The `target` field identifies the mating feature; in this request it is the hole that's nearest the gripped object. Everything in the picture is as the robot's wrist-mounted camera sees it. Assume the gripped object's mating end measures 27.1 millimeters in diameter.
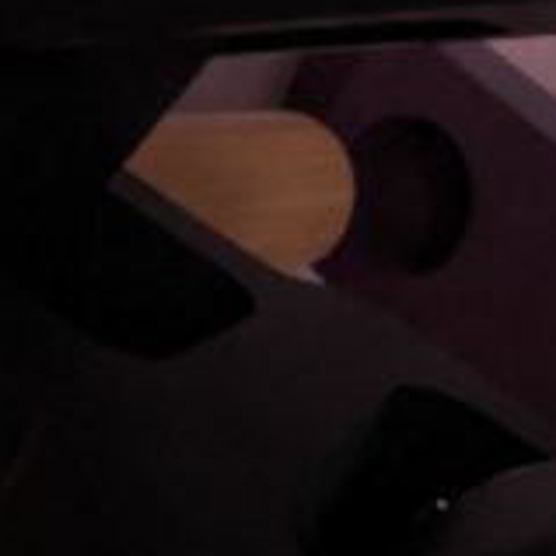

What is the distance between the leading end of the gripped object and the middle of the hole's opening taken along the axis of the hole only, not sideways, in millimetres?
16 mm
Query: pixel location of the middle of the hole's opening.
(401, 194)
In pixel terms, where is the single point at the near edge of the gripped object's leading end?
(356, 188)
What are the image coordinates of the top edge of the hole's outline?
(402, 114)
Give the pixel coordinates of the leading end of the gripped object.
(285, 189)
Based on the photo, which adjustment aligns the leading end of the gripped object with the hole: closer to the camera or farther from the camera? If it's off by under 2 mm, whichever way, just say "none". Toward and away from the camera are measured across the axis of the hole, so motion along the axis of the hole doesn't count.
Closer
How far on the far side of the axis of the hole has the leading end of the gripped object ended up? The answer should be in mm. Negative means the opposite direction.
15
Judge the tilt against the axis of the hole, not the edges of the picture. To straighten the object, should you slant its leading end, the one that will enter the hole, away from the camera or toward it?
toward
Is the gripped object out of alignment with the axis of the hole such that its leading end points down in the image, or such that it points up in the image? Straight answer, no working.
Up
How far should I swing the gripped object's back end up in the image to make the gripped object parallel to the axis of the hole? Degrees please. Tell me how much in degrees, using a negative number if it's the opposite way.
3.4
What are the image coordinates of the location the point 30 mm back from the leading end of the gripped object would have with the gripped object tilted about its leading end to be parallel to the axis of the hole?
(174, 189)
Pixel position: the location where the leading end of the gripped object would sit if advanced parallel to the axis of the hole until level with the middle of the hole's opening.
(333, 189)
